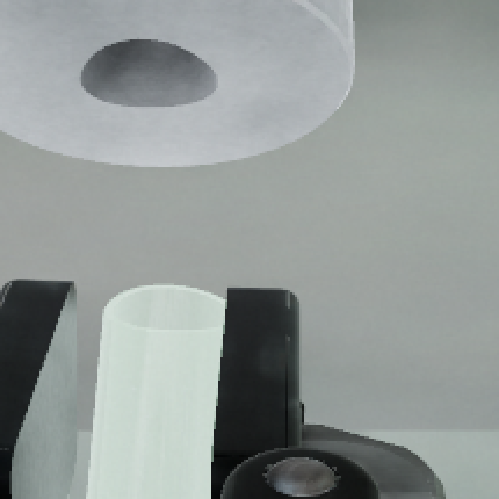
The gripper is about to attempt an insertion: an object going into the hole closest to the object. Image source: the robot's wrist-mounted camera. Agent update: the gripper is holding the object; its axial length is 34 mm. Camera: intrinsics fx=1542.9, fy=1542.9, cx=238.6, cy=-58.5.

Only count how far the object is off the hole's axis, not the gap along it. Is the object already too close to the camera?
No
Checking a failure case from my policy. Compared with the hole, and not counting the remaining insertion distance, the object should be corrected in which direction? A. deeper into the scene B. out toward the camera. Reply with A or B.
B
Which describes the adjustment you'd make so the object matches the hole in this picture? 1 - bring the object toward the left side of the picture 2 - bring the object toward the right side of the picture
1
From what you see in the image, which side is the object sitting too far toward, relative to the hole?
The right
